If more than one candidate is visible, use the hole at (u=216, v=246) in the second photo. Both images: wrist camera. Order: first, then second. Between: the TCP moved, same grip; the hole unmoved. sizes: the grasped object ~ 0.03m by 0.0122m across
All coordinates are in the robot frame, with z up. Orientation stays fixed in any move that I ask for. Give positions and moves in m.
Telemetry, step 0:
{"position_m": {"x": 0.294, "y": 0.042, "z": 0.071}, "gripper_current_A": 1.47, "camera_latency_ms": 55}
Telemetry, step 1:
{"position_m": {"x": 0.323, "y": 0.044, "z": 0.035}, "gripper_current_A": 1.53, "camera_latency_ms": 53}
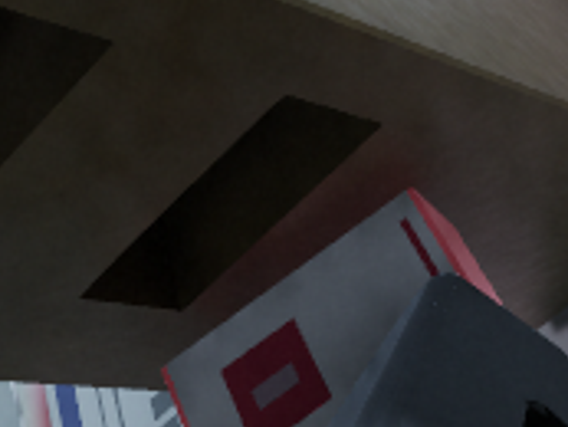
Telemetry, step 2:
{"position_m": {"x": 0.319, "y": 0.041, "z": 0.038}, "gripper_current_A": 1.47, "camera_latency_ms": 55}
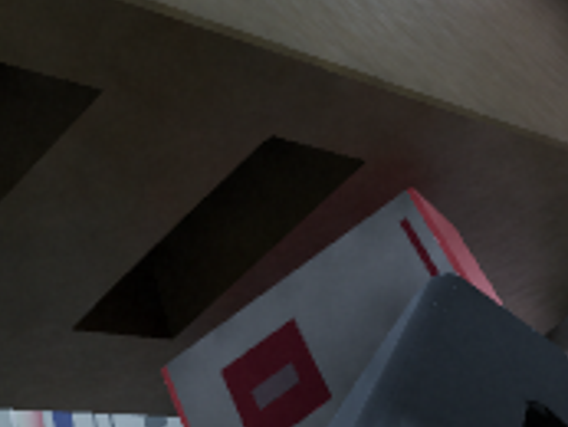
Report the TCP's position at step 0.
{"x": 0.294, "y": 0.042, "z": 0.071}
